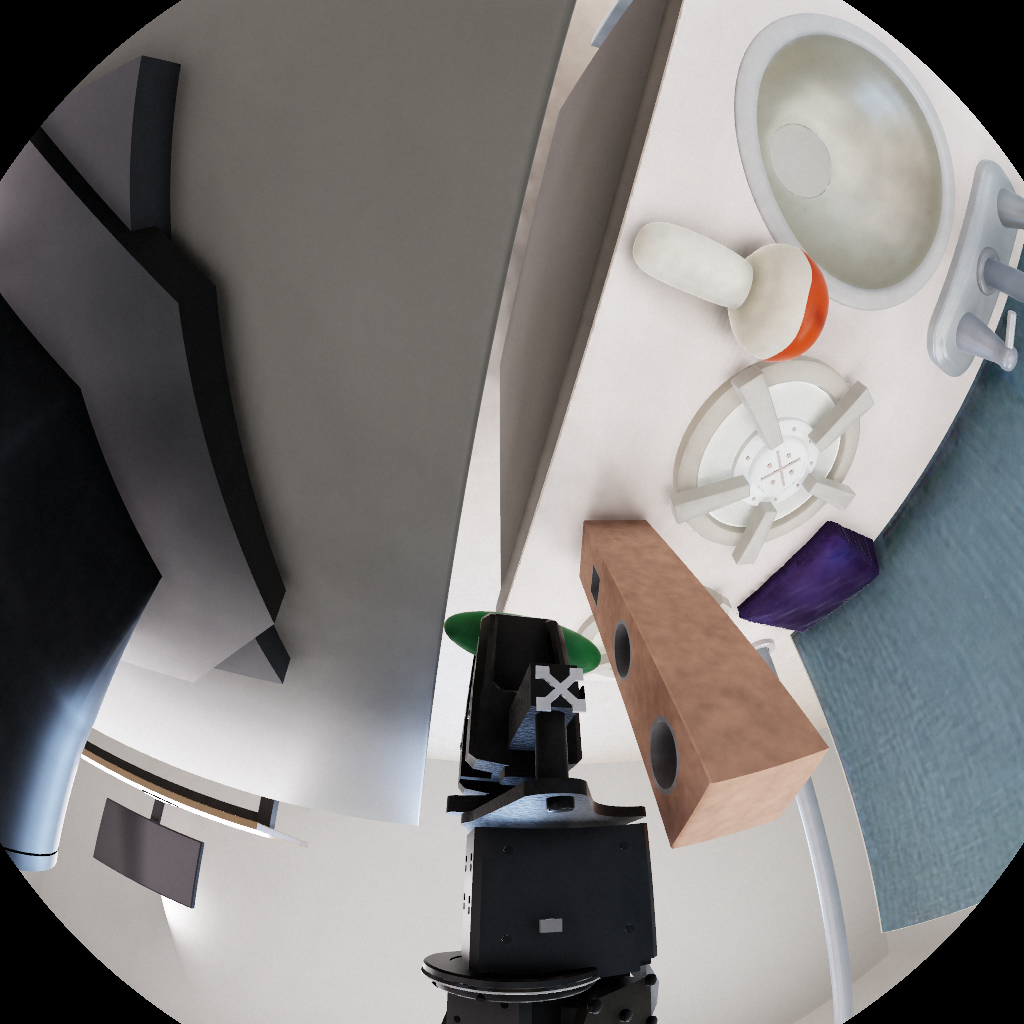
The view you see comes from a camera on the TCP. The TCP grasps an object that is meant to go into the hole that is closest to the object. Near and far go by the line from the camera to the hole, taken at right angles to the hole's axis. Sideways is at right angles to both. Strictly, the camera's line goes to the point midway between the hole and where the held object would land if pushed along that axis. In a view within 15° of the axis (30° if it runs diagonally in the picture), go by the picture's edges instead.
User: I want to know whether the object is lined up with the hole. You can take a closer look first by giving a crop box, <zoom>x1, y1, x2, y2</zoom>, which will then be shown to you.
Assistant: <zoom>400, 510, 690, 800</zoom>
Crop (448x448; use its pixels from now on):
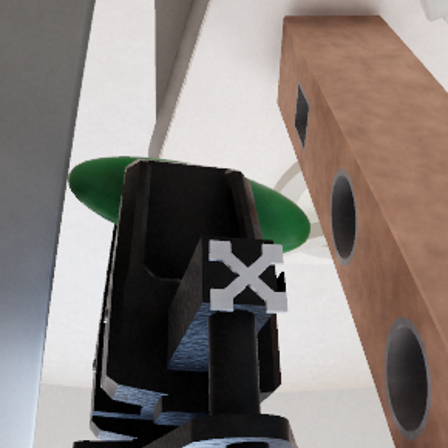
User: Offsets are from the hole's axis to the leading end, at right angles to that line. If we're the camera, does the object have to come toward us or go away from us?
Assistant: away from us
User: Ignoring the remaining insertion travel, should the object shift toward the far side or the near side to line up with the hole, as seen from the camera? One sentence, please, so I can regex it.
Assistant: It should shift toward the far side.
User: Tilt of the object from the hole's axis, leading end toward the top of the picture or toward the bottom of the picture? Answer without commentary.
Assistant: down
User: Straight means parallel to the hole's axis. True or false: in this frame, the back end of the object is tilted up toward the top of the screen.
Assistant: True
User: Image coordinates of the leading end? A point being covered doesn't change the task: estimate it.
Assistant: (310, 232)
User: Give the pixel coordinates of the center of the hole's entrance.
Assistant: (342, 217)
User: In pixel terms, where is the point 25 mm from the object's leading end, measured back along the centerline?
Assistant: (207, 210)
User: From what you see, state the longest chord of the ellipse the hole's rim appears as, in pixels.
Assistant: 84
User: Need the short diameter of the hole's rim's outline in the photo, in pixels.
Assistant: 24
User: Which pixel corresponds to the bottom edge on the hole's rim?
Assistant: (344, 259)
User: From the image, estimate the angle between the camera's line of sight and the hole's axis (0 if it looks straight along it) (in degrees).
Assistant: 74
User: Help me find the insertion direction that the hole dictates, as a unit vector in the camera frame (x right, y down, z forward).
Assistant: [1.00, 0.00, 0.03]
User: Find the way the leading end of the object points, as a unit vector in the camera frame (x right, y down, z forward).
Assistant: [0.97, 0.25, 0.00]
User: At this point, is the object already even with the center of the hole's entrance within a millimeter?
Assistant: no
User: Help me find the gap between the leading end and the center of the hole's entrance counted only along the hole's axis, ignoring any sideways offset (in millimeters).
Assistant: 11.5
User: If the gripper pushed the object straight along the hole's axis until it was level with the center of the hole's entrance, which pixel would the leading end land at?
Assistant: (356, 229)
